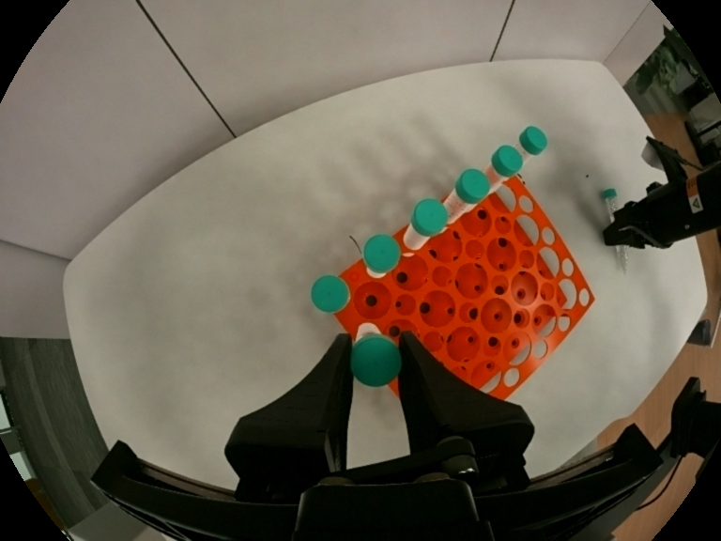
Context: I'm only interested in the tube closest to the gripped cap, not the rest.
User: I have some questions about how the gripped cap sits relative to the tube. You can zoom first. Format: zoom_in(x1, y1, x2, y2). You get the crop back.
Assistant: zoom_in(320, 290, 420, 390)
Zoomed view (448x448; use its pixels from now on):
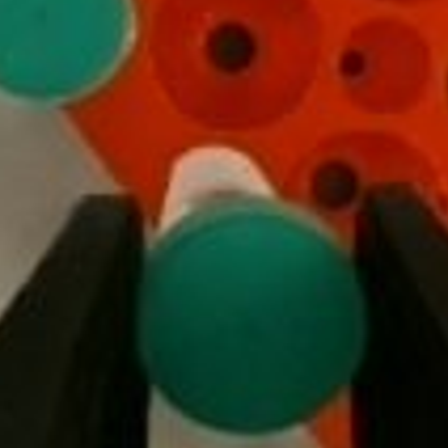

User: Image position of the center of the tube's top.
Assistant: [226, 252]

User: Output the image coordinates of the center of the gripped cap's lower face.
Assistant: [248, 304]

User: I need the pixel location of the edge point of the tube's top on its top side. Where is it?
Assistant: [226, 182]

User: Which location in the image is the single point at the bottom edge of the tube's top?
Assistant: [226, 321]

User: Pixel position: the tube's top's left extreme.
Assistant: [155, 252]

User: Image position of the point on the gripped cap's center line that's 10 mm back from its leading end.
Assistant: [251, 327]

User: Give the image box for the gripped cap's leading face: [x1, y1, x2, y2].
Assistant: [136, 194, 360, 410]

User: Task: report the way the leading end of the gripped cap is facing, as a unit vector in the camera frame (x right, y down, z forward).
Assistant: [0.03, 0.11, 0.99]

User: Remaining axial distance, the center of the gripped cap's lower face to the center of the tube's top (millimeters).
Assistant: Hard to tell when looking along the axis: roughly 23 to 39 mm. A side view would settle it.

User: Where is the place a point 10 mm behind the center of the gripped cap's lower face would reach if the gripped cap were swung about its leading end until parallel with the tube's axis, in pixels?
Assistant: [252, 327]

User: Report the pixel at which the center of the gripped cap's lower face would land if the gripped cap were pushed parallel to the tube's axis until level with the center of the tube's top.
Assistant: [241, 252]

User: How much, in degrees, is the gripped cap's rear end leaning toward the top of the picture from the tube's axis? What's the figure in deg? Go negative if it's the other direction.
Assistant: 0

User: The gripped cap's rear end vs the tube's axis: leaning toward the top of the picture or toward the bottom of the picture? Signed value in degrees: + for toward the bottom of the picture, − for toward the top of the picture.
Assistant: 0

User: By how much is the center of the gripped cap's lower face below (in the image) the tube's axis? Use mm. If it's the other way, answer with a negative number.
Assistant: 0.0
